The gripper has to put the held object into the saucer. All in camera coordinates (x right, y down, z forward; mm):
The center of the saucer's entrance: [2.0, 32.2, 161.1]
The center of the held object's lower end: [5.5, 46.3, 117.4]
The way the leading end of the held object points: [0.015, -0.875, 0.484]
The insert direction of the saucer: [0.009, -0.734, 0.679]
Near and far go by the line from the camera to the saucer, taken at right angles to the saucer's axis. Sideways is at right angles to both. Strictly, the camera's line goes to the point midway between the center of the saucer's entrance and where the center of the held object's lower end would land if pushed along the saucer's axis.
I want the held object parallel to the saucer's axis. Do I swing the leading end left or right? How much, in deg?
1° left

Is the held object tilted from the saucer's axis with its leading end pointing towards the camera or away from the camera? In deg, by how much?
14° towards

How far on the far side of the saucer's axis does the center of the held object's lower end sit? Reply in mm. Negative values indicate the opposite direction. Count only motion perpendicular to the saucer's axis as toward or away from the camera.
-22.4

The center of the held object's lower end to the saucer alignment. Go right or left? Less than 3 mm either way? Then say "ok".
Left
